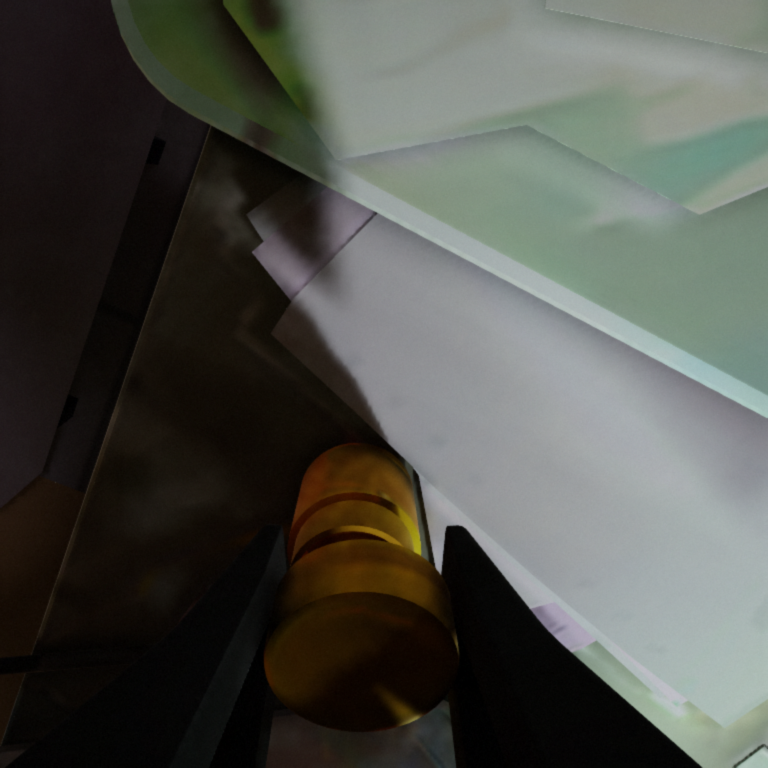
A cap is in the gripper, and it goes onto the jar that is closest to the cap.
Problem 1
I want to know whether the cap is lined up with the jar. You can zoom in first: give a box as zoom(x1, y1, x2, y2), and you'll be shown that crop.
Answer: zoom(170, 350, 520, 700)
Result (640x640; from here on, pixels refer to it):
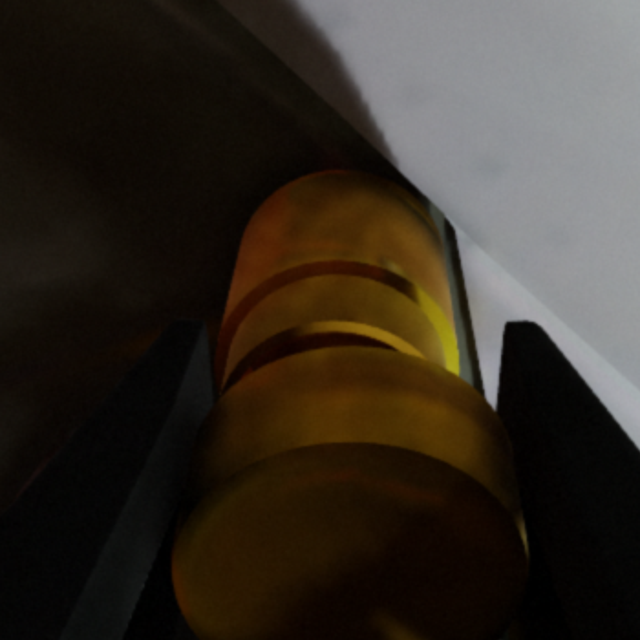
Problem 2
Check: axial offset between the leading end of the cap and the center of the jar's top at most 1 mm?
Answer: No
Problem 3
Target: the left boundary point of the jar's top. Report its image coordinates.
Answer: [214, 422]
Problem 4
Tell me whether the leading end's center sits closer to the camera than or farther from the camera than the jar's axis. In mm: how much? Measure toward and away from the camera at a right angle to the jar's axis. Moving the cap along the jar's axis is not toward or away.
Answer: Closer, 6.7 mm
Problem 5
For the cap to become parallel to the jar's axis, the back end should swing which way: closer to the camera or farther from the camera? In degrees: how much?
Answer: Closer, 7°
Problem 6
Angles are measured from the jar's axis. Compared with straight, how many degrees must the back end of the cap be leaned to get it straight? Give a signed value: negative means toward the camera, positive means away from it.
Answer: -7°
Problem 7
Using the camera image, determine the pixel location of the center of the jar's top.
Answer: [334, 425]
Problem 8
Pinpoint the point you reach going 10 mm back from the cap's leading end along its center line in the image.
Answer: [350, 570]
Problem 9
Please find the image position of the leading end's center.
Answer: [352, 476]
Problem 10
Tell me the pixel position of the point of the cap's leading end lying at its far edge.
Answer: [348, 593]
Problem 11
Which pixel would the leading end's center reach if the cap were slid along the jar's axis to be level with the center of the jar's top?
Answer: [354, 369]
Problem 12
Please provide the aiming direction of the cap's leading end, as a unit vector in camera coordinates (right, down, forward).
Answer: [-0.01, -0.42, 0.91]
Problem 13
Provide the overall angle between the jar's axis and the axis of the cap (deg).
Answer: 7°
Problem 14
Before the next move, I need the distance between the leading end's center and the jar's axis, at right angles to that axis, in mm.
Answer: 7.0 mm
